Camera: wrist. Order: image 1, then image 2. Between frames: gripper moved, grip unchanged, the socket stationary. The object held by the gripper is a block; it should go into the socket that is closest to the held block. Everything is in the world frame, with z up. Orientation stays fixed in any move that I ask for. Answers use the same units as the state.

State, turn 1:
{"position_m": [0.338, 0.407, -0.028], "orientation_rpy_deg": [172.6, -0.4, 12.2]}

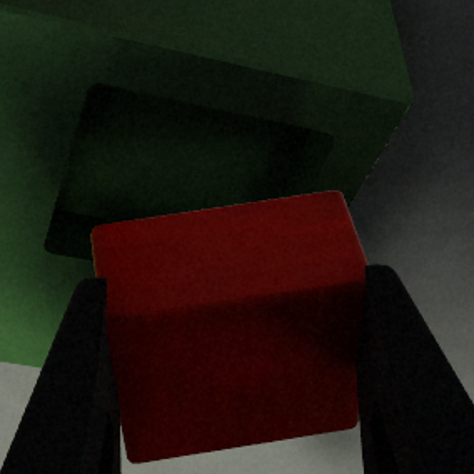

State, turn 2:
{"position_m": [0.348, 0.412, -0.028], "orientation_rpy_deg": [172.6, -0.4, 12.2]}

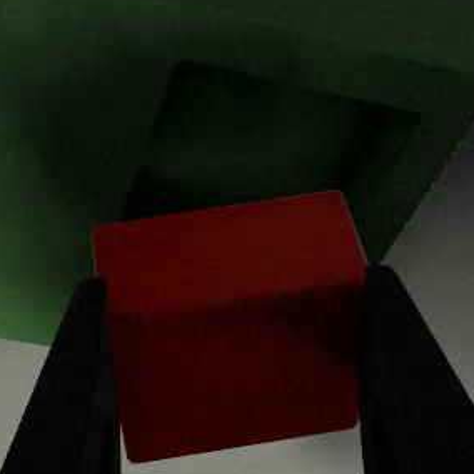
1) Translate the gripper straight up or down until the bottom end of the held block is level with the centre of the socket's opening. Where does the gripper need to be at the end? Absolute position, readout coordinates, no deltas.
[0.348, 0.412, -0.044]
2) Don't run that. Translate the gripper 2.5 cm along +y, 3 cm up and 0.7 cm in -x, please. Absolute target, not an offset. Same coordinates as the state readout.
[0.341, 0.437, 0.002]
